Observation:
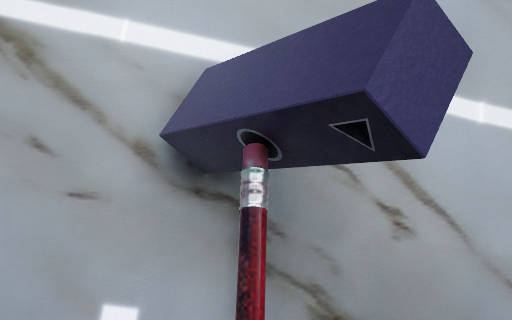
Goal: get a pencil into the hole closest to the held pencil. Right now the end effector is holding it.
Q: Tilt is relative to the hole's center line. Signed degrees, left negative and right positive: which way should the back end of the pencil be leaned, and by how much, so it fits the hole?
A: -26°
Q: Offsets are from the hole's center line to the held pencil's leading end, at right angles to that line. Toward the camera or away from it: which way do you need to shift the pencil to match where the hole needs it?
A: Away
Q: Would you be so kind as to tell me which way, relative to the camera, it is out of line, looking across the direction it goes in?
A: Toward the camera
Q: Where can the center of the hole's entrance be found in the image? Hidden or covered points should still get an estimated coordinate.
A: [259, 145]
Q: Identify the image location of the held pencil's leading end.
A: [255, 147]
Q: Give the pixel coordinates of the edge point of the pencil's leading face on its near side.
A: [258, 142]
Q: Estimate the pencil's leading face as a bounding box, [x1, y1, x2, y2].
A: [243, 141, 268, 152]
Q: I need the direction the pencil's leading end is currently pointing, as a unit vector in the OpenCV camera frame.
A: [0.03, -0.91, 0.42]
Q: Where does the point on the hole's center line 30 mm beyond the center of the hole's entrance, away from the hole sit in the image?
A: [206, 231]
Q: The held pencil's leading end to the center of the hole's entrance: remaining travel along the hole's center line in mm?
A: 2.1 mm
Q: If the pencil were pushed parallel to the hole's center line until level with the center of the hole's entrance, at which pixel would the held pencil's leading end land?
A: [259, 141]
